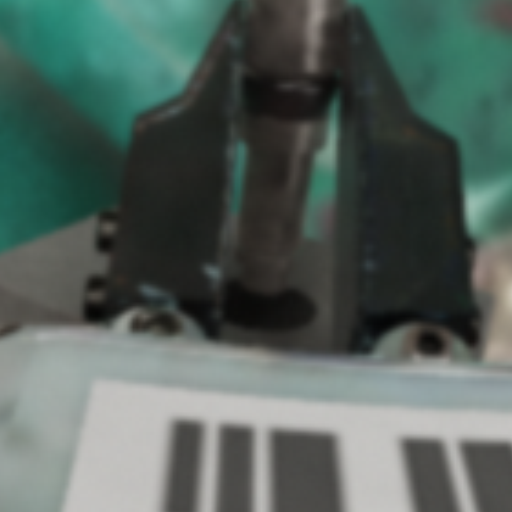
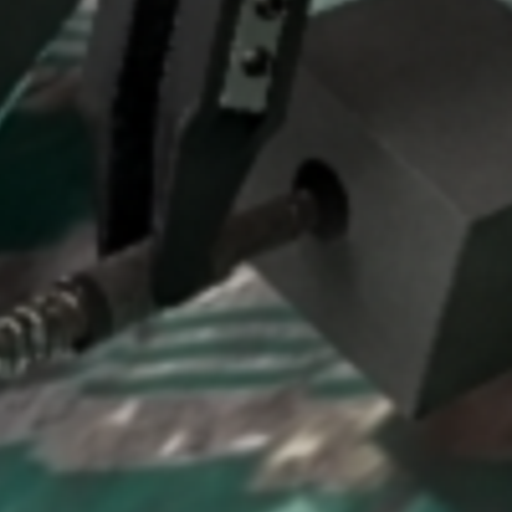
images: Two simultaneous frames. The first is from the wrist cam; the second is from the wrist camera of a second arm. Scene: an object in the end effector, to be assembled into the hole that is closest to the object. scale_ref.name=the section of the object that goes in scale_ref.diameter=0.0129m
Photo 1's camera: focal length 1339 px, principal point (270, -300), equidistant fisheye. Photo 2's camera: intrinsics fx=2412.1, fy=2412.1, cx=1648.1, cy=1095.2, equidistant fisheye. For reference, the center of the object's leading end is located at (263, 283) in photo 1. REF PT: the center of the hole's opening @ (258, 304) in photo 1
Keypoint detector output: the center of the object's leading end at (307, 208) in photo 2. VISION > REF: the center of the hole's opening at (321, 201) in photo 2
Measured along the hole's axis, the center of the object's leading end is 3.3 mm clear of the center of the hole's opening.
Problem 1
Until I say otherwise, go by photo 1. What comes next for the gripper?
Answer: It's lined up and straight, so push it straight in.
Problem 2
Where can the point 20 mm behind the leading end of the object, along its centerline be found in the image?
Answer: (279, 157)
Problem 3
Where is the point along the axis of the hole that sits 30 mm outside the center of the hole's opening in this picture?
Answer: (285, 111)
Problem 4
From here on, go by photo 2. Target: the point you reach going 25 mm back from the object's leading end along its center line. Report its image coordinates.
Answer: (204, 254)
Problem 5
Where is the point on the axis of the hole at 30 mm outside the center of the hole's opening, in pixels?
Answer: (197, 259)
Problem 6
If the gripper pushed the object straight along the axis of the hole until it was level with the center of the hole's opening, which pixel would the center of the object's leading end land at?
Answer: (320, 202)
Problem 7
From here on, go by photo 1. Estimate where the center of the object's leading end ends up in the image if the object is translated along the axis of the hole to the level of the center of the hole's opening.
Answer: (261, 303)
